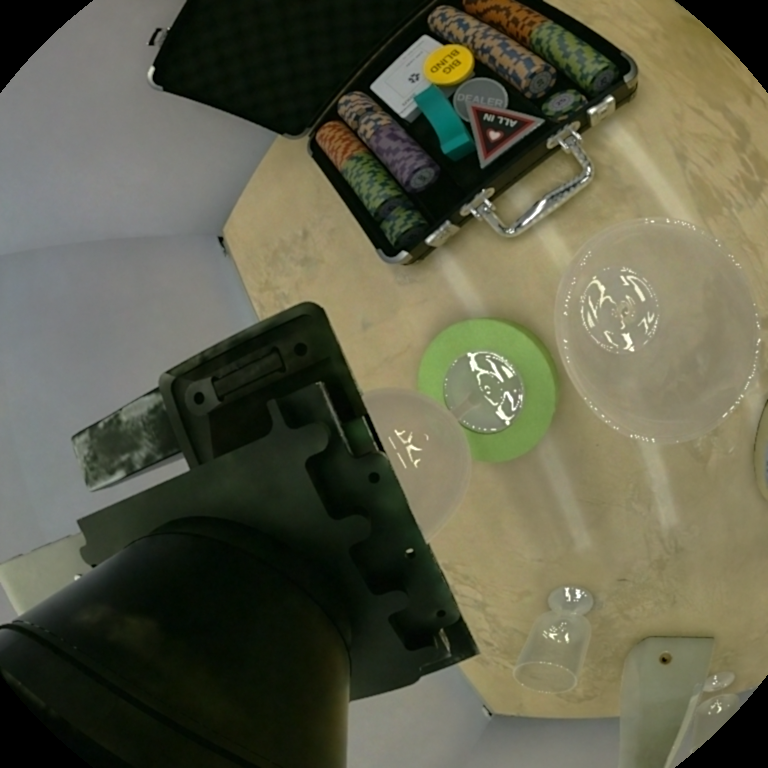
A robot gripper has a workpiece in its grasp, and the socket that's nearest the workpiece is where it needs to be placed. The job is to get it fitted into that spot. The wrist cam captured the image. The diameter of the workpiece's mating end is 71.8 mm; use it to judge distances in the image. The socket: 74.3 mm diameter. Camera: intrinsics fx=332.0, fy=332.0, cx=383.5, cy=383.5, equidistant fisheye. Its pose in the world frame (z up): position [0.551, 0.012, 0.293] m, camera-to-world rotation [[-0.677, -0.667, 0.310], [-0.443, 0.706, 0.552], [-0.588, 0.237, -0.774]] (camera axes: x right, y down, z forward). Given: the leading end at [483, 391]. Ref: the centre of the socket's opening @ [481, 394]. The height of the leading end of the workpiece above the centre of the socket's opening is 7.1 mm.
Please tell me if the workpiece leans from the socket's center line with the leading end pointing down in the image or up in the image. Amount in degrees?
1 deg up

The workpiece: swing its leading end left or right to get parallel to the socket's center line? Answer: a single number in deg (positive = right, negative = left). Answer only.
1

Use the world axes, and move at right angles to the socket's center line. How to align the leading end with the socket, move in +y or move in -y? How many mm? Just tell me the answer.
7 mm +y

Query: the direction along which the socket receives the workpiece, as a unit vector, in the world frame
[0.00, 0.00, -1.00]

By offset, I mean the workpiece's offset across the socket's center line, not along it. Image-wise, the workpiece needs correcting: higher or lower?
Lower

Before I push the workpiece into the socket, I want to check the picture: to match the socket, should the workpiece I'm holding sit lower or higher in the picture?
lower

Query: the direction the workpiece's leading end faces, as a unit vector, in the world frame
[0.02, 0.01, -1.00]
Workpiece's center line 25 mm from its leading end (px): [473, 399]
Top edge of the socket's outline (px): [484, 352]
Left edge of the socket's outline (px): [443, 386]
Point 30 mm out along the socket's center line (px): [468, 404]
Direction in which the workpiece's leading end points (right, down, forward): [0.57, -0.25, 0.78]
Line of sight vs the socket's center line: 25 deg
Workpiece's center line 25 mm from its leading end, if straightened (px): [472, 399]
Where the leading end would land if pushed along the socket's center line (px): [486, 389]
